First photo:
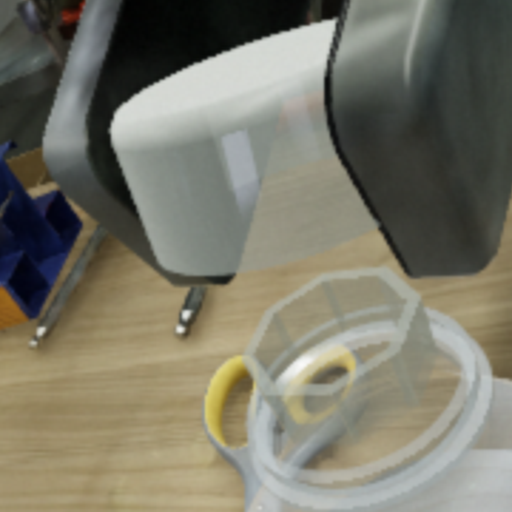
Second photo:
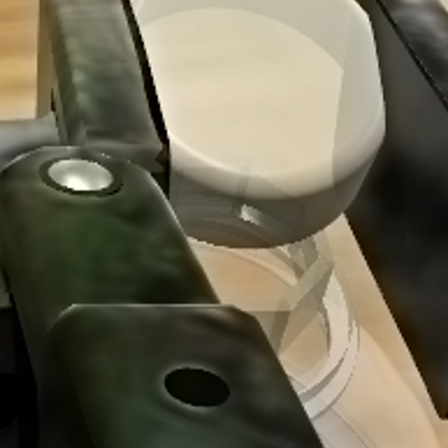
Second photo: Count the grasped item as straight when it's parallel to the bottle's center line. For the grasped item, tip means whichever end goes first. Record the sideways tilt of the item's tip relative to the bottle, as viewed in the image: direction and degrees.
Left, 3°
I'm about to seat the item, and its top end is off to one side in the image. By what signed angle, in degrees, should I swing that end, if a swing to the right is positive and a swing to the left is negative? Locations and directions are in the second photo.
-3°
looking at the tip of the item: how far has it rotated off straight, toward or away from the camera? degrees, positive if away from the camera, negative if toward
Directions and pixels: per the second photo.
+13°
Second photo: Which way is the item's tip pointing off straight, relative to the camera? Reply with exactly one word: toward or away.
away
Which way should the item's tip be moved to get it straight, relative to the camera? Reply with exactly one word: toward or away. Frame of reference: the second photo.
toward
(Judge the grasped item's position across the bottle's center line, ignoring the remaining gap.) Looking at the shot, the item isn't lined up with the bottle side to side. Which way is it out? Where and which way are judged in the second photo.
Left
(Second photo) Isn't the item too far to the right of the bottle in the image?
No
